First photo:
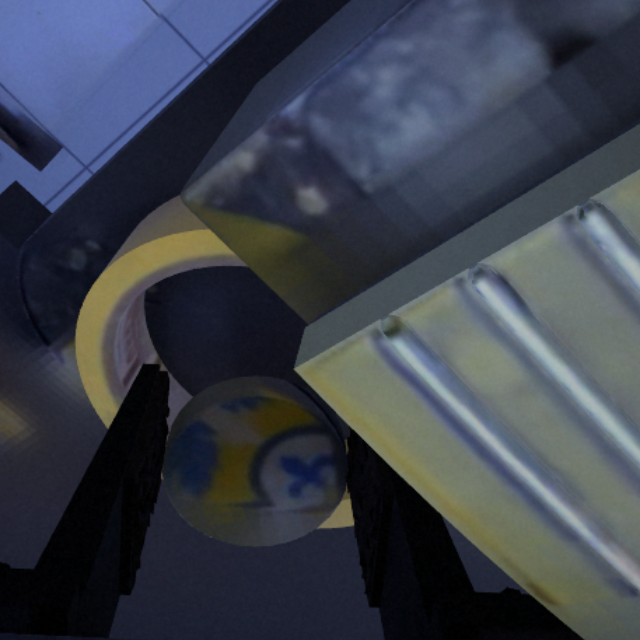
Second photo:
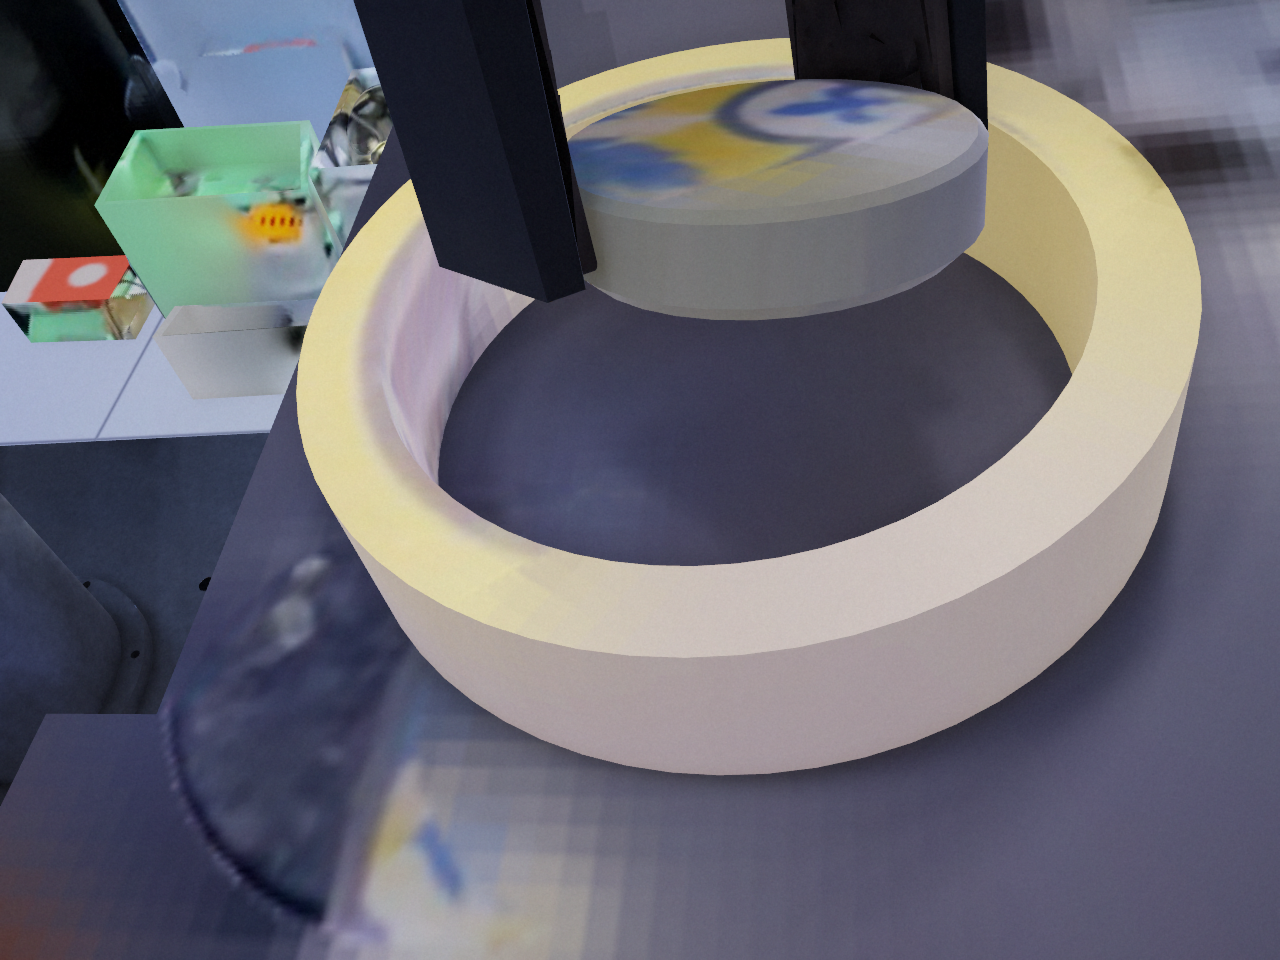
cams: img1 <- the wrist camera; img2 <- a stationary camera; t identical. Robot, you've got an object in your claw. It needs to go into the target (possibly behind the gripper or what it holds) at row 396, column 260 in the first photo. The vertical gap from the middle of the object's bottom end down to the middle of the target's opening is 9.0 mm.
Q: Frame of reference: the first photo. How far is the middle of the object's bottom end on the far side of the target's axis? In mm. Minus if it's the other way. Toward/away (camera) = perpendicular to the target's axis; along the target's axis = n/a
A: 7
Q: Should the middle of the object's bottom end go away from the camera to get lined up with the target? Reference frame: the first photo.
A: No
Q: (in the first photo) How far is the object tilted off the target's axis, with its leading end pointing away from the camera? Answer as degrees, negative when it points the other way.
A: 14
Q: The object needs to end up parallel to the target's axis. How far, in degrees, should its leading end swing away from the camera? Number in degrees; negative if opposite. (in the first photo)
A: -14
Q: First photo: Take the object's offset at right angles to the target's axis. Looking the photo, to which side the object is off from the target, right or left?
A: Right
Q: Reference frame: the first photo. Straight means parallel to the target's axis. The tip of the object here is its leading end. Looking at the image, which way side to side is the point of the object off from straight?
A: Left
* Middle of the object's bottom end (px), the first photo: (256, 446)
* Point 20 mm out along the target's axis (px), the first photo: (238, 459)
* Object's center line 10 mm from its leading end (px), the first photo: (255, 474)
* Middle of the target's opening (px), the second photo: (721, 279)
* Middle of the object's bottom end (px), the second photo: (768, 239)
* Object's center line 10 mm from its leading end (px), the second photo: (764, 145)
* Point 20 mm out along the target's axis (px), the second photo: (695, 130)
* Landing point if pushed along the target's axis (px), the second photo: (777, 302)
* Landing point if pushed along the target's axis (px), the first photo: (265, 419)
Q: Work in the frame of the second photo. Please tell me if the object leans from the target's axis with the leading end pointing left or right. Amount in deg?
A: 5° left
